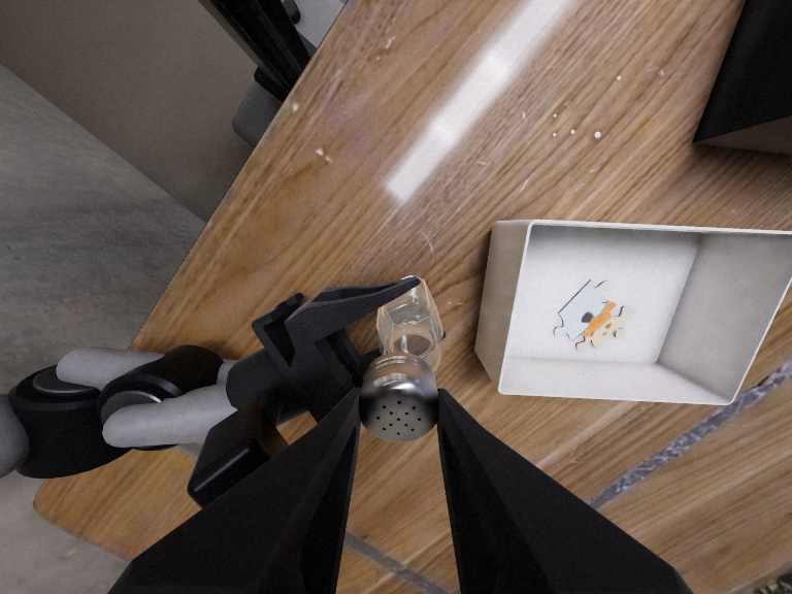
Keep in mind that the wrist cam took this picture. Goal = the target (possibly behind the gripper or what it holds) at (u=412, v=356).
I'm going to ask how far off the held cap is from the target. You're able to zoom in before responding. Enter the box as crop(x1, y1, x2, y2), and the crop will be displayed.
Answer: crop(310, 300, 460, 450)
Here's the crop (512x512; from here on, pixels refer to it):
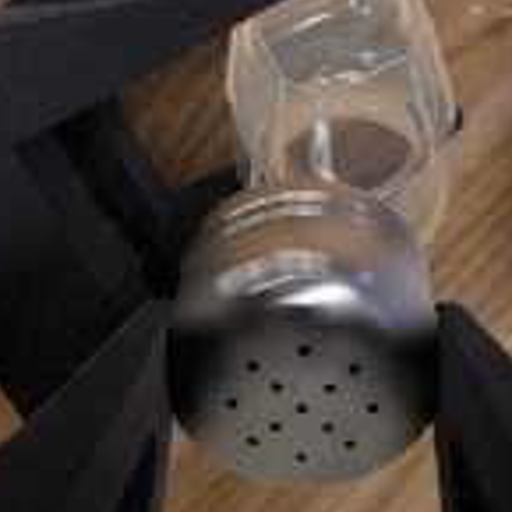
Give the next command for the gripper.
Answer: Swing the held cap's back end 6 deg nearer to the camera, pivoting on its leading end. Move the held cap 6.8 mm to the right and 4.5 mm nearer to the camera. Then push it straight on.
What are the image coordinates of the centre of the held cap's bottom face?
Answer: (304, 281)
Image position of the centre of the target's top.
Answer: (348, 192)
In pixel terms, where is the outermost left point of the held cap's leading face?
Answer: (181, 283)
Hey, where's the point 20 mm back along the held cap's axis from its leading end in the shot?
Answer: (303, 400)
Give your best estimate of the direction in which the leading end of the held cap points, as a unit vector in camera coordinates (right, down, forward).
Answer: [0.02, -0.37, 0.93]
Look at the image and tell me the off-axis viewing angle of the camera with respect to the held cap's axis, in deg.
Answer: 40 deg
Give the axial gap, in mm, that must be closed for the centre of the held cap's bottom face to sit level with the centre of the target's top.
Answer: 15.5 mm
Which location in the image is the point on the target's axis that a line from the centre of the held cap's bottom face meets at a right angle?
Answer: (353, 250)
